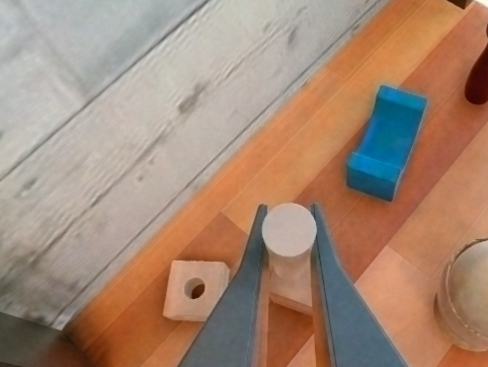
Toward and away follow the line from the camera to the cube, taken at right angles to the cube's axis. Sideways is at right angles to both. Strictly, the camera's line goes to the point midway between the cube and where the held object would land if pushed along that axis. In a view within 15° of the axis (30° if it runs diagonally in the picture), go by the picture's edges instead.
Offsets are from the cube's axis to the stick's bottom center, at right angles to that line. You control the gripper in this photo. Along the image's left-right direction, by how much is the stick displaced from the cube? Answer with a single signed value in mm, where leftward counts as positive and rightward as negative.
+4.2 mm
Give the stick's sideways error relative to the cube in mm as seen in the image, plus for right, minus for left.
-4.2 mm
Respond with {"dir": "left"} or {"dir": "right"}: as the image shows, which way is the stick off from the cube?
{"dir": "left"}
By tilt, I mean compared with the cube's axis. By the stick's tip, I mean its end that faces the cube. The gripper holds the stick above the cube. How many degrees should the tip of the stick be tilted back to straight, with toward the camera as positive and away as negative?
+10.7°
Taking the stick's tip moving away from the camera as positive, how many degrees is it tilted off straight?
10.7°
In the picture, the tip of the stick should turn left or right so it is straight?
right
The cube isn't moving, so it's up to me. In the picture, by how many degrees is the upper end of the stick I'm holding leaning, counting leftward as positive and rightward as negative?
-1.8°
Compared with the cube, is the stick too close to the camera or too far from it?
Too far
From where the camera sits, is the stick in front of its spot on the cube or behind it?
behind
